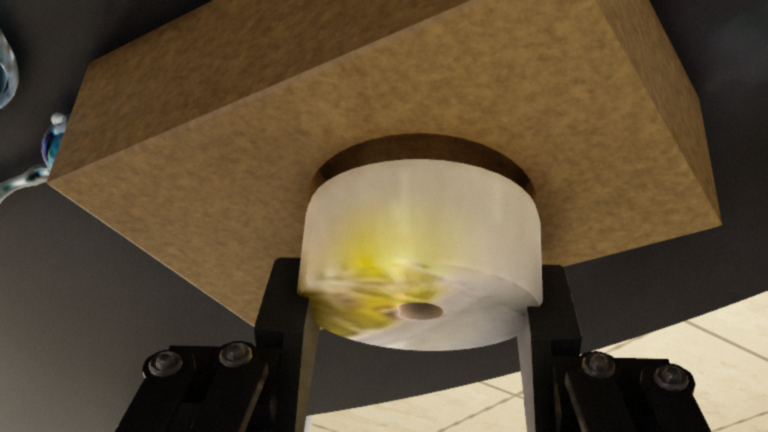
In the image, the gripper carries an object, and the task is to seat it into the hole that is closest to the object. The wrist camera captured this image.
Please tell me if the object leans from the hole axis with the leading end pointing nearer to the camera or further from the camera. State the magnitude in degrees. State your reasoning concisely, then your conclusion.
If it were straight, the object would be seen about 54° from end-on
It's seen about 63° from end-on
Its rear end leans 63 - 54 = 9° further from the camera, so its leading end points nearer to the camera
=> 9 degrees nearer

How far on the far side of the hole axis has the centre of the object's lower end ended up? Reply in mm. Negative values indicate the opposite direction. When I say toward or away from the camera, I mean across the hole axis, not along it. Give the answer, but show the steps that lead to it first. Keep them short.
Leading end at (422, 216), hole at (421, 207)
Gap along the axis ≈ 4.5 mm
Pushed straight in, it lands at (423, 196)
Its miss has a component of 10.8 px nearer to the camera
Scale that way ≈ 3.27 px/mm
Offset = 10.8 / 3.27 = 3.3 mm
=> -3.3
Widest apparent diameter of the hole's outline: 229 px
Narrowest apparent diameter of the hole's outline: 134 px
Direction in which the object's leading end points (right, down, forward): [0.05, -0.89, 0.46]
